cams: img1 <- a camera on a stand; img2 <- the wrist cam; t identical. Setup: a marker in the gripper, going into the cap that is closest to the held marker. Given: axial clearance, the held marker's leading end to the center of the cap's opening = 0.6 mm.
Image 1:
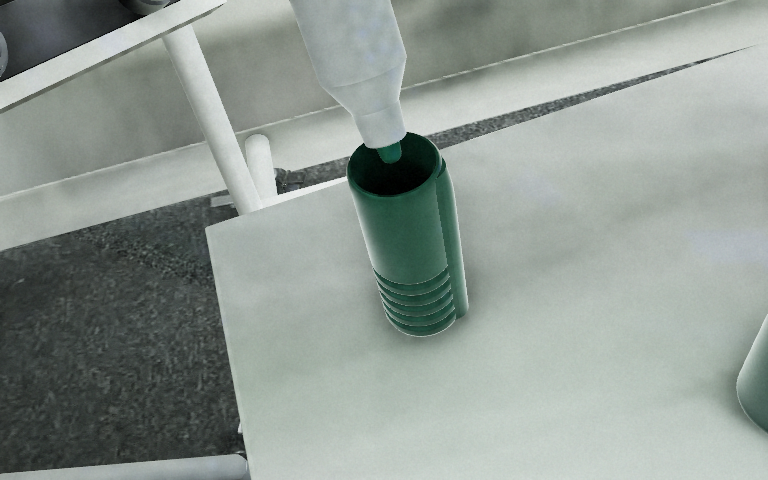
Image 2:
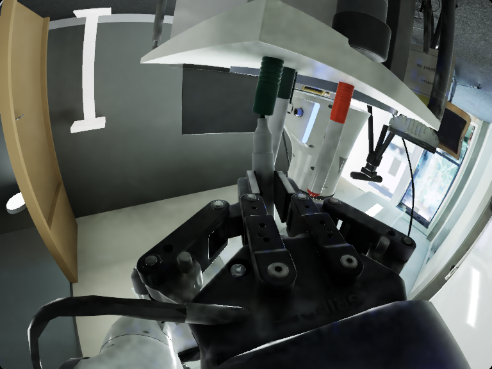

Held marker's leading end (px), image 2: [262, 113]
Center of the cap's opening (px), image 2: [262, 112]
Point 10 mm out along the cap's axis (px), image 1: [384, 117]
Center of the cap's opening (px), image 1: [393, 163]
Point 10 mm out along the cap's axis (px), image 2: [260, 125]
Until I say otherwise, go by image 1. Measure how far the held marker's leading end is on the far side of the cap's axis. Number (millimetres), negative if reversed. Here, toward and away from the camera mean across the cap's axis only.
-0.2
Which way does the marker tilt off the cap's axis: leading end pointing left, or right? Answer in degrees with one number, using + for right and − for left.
+7
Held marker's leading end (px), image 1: [393, 161]
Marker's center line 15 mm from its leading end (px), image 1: [365, 75]
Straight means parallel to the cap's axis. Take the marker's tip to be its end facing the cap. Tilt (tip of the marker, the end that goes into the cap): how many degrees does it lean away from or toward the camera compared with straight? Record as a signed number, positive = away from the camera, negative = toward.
-23°
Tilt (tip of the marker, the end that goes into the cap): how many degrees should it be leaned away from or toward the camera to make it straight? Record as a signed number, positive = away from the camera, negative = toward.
23°
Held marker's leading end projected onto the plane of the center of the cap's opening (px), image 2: [262, 112]
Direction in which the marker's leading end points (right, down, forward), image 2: [-0.02, -0.99, -0.14]
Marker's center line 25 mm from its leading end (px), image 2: [263, 146]
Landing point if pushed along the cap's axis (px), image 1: [393, 164]
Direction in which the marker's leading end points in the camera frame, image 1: [0.30, 0.85, 0.44]
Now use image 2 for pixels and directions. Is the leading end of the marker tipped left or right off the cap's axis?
Left
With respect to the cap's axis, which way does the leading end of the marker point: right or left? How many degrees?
12° left
